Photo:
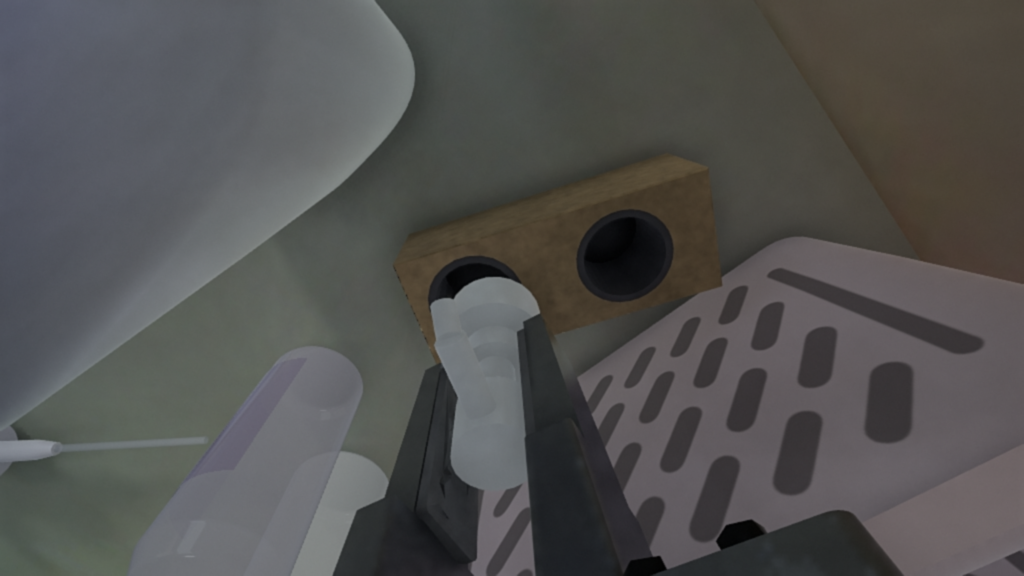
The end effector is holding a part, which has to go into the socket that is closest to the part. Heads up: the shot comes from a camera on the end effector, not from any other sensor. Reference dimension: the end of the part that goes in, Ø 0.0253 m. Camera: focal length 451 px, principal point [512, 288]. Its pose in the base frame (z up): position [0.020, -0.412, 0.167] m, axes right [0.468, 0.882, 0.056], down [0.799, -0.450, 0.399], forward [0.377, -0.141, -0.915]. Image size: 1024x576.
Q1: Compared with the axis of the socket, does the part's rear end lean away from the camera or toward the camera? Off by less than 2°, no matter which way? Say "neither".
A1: neither
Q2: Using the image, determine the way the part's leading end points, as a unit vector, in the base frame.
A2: [0.02, 0.02, -1.00]
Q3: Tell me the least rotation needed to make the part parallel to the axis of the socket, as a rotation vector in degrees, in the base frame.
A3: [-1, 1, 0]
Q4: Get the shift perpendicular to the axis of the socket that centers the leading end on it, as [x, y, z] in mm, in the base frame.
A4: [2.8, -7.5, 0.0]
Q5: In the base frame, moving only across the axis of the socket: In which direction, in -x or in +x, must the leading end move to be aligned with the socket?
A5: +x
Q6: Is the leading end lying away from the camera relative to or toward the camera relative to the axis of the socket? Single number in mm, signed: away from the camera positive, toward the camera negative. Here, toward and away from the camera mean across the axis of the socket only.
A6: -6
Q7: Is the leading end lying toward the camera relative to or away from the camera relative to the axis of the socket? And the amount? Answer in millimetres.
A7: Toward, 6 mm
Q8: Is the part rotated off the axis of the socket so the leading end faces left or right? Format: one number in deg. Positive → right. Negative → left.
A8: 1.5
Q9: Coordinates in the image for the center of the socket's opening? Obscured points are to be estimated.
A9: [477, 302]
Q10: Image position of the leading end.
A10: [494, 318]
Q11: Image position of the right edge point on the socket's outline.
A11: [518, 301]
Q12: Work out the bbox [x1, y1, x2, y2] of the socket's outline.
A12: [435, 263, 517, 338]
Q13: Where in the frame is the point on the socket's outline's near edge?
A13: [476, 262]
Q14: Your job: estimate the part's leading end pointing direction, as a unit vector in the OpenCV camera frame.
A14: [-0.03, -0.39, 0.92]
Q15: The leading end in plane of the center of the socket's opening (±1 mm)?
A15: No
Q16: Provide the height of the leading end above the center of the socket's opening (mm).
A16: 23 mm
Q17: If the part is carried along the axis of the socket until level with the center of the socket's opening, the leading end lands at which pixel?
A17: [493, 284]
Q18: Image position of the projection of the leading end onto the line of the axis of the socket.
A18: [475, 337]
